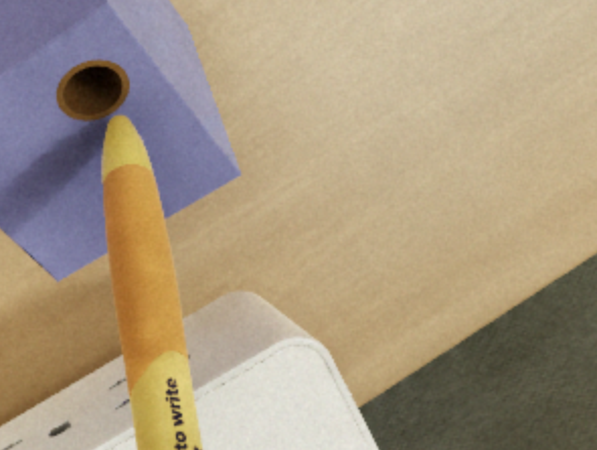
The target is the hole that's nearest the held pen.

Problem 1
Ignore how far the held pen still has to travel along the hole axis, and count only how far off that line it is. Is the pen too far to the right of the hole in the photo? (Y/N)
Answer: Y
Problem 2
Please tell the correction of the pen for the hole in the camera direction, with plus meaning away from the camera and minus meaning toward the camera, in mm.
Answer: -6.4 mm
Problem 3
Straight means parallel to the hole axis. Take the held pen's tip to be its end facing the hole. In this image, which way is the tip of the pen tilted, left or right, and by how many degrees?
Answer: Right, 5 degrees
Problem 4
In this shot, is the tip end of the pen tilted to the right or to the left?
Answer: It's tilted to the right.
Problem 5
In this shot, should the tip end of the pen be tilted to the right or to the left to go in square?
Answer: It should be tilted to the left.
